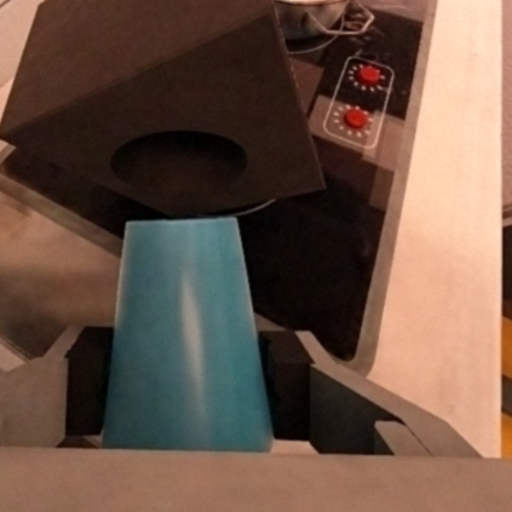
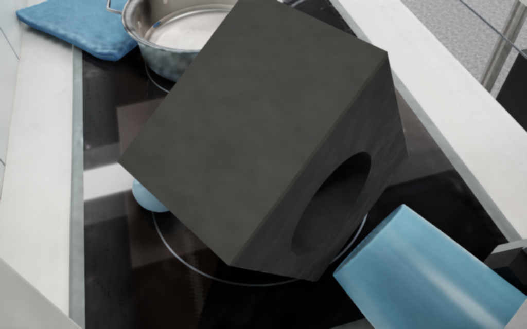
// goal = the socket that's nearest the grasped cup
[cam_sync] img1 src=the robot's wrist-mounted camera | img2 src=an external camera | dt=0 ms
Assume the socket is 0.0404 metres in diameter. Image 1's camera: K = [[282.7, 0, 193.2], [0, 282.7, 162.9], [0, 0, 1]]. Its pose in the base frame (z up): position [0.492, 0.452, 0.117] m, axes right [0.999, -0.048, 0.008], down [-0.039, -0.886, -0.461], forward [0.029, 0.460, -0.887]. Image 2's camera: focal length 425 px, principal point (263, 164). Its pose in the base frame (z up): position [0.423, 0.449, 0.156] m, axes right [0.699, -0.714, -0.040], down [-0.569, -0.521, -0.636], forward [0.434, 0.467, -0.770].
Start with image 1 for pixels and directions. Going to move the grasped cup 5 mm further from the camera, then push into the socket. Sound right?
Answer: Not yet. That move goes the wrong way. Tilt the grasped cup's back end 17° nearer to the camera, pivoting on its leading end. Shift the grasped cup 5 mm nearer to the camera. Then push it straight in.
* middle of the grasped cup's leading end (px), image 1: (181, 219)
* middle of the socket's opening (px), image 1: (180, 168)
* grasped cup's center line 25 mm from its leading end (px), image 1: (184, 311)
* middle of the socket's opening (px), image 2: (333, 205)
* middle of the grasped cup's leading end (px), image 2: (367, 239)
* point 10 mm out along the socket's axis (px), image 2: (358, 223)
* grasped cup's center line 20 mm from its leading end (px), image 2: (416, 286)
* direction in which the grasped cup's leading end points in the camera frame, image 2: [-0.69, -0.69, 0.23]
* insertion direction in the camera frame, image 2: [-0.71, -0.52, 0.47]
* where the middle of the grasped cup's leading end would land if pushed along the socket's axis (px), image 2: (331, 213)
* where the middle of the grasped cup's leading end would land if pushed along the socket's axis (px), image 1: (180, 175)
